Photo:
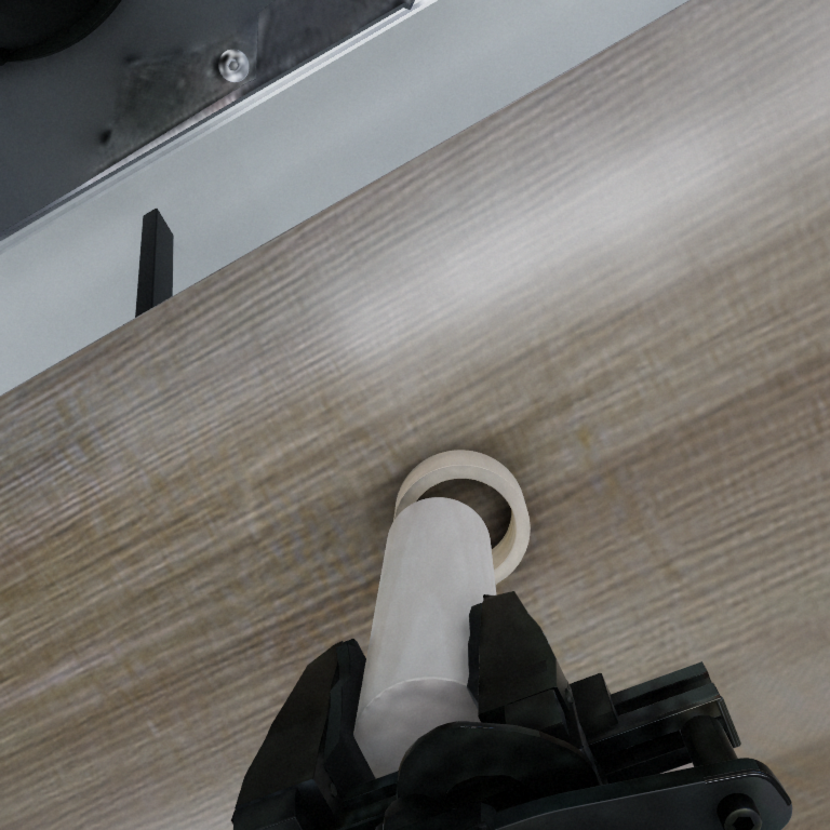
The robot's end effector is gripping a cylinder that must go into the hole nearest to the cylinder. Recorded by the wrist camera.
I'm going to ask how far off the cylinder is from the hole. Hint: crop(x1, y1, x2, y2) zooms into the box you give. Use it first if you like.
crop(240, 410, 630, 800)
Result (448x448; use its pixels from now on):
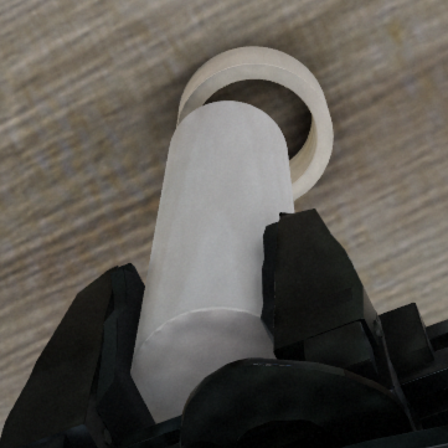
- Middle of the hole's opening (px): [254, 138]
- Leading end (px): [228, 155]
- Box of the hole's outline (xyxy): [192, 79, 316, 196]
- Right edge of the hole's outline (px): [317, 136]
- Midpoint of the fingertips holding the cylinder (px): [222, 293]
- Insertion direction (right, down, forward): [0.02, -0.24, 0.97]
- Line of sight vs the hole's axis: 22°
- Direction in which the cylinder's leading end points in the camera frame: [0.04, -0.26, 0.96]
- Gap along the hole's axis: 1.25 cm
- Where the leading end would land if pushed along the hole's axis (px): [228, 137]
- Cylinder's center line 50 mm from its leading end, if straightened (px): [228, 253]

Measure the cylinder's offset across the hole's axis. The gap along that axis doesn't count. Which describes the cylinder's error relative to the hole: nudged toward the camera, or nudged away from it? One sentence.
It's nudged toward the camera.

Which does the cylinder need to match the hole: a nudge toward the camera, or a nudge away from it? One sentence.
It needs a nudge away from the camera.

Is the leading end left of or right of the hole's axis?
Left

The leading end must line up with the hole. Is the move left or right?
Right

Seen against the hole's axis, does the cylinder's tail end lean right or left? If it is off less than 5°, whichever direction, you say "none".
none

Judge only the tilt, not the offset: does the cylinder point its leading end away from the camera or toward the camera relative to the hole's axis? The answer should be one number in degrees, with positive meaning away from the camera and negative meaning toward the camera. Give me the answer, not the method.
-1

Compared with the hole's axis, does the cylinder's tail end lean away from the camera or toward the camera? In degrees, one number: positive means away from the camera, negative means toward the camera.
1
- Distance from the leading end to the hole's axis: 0.69 cm
